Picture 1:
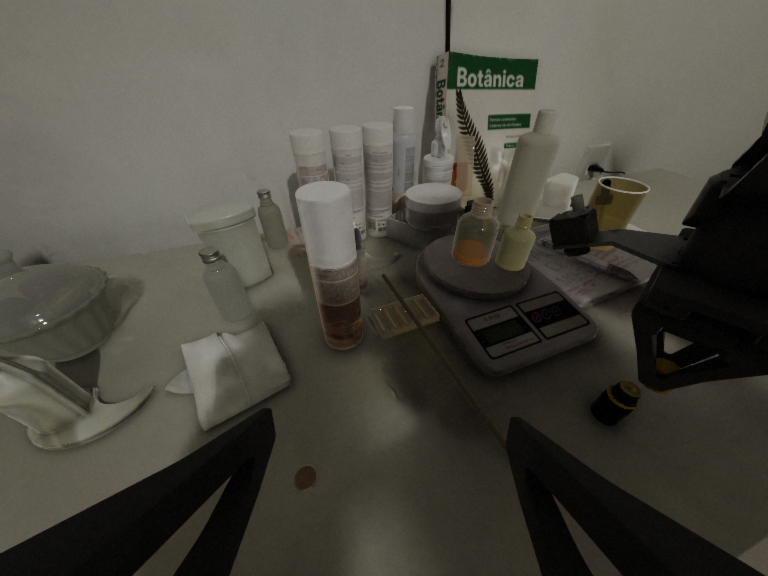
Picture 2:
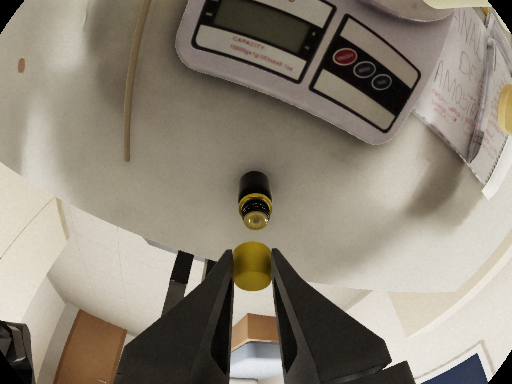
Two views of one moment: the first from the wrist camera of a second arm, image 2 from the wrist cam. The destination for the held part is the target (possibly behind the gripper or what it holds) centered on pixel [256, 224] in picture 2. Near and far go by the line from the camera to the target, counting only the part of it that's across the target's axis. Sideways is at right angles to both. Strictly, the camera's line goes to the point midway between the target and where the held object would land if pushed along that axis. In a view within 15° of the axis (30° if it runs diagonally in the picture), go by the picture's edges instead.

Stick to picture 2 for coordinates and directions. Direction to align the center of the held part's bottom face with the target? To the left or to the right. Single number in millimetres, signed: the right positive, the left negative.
2.8
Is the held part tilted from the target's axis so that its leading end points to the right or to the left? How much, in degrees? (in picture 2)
0.1° right
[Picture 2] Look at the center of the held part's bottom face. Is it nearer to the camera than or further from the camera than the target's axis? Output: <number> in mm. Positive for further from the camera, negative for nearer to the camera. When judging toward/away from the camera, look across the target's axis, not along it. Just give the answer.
6.6
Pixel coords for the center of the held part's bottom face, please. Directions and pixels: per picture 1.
(654, 381)
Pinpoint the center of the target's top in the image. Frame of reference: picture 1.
(632, 386)
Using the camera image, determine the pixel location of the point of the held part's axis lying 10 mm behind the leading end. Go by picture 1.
(661, 374)
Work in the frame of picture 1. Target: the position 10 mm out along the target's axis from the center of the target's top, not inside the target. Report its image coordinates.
(639, 380)
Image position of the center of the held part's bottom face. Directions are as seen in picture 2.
(252, 255)
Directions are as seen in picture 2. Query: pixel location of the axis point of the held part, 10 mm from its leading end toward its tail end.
(252, 268)
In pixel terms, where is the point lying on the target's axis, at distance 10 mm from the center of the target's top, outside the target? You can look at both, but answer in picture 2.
(256, 236)
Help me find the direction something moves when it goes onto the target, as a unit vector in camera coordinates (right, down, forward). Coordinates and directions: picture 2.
[-0.03, -0.53, 0.85]
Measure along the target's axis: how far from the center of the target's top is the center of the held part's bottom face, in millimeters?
18.7 mm
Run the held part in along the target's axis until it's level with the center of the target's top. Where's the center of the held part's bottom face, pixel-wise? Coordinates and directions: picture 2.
(251, 232)
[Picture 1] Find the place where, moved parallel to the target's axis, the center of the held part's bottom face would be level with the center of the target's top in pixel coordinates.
(640, 393)
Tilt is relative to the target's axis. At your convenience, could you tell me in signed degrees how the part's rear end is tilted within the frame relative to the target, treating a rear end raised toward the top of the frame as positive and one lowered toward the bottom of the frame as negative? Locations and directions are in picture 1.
+2.9°
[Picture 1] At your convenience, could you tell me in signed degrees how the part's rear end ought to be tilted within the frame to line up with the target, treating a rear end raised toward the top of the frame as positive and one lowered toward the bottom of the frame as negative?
-2.9°
